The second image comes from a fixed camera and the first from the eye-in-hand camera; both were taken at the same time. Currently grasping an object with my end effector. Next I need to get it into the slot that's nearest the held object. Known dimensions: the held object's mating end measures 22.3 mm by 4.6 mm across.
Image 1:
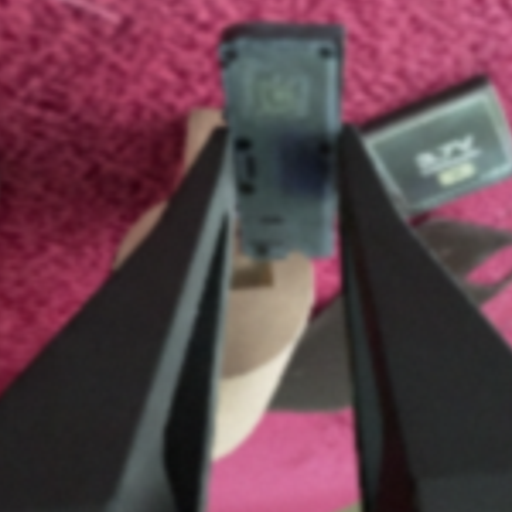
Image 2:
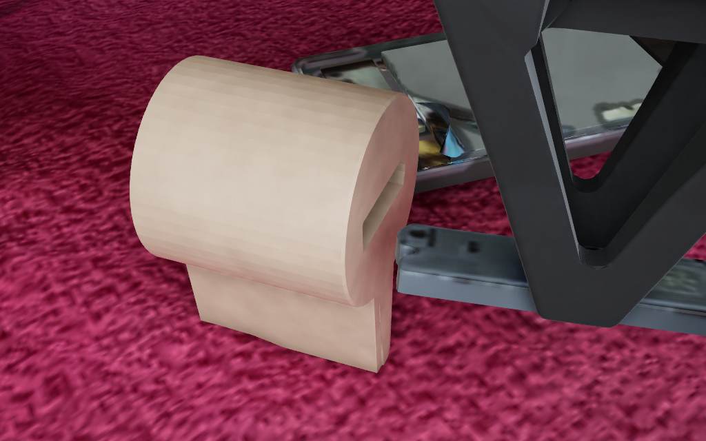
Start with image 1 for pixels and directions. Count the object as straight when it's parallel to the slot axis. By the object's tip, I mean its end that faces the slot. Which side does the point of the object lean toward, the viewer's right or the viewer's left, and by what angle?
The viewer's right, 14°

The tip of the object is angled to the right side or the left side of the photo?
It is angled to the right side.

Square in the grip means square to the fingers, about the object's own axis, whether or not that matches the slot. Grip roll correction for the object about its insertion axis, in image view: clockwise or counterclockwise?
counterclockwise

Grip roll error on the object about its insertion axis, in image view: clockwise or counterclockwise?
clockwise

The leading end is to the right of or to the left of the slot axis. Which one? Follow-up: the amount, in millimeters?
13.7 mm right

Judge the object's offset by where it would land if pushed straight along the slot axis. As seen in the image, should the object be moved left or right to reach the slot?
Left

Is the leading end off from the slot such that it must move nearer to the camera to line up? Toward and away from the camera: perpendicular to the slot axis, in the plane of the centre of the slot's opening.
Yes

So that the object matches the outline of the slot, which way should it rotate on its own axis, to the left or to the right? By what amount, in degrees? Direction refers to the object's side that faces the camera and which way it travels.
14 degrees right

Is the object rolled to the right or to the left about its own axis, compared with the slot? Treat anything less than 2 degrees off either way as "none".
Left

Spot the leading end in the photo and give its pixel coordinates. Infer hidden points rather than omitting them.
(288, 252)

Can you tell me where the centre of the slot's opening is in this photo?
(216, 274)

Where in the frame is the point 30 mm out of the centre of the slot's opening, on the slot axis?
(240, 196)

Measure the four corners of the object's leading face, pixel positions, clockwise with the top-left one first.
(249, 242), (329, 244), (328, 263), (246, 261)

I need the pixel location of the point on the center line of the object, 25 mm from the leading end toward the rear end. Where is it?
(285, 182)

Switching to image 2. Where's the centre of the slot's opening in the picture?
(384, 201)

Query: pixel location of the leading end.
(393, 254)

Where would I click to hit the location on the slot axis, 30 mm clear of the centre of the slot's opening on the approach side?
(526, 233)

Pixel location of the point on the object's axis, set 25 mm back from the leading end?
(522, 271)

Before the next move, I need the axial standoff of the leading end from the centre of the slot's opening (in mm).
7.4

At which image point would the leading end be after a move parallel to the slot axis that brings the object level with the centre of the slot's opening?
(358, 246)

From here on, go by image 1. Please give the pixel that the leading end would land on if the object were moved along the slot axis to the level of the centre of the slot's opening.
(281, 270)
